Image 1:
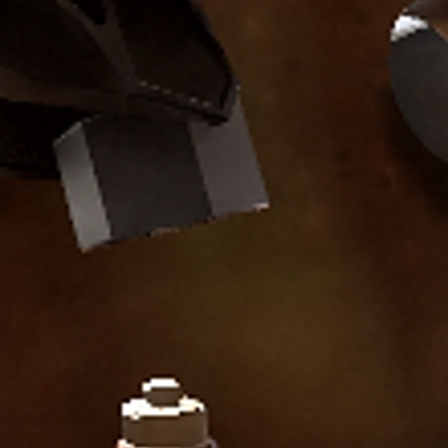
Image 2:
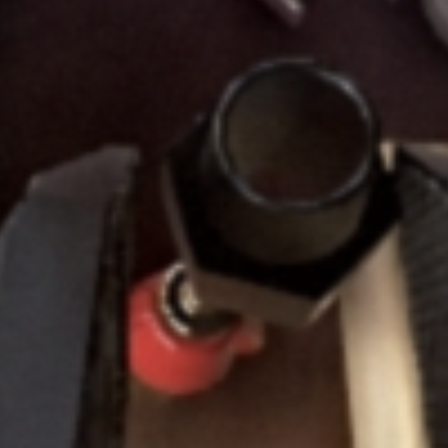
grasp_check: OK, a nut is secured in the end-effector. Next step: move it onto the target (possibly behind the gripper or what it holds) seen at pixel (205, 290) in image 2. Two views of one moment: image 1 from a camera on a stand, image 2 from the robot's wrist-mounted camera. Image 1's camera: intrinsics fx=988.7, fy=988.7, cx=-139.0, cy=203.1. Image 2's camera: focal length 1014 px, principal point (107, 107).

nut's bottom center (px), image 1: (172, 229)
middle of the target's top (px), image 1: (160, 383)
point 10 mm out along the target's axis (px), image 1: (154, 310)
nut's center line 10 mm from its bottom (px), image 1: (152, 157)
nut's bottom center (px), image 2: (268, 225)
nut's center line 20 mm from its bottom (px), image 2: (286, 169)
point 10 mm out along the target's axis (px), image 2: (221, 267)
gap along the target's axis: 21 mm
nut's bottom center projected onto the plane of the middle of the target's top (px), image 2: (228, 279)
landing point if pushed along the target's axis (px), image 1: (186, 384)
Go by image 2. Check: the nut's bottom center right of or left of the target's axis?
right
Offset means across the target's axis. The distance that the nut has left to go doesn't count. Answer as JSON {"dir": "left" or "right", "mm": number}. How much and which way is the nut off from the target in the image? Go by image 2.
{"dir": "right", "mm": 3}
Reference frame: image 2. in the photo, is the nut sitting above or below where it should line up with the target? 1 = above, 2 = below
1
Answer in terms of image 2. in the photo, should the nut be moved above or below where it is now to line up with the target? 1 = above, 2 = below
2
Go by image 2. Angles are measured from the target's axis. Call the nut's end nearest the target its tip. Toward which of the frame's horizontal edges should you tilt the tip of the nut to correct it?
Toward the bottom edge
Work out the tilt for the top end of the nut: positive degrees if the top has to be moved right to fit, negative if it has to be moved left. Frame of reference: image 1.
+10°
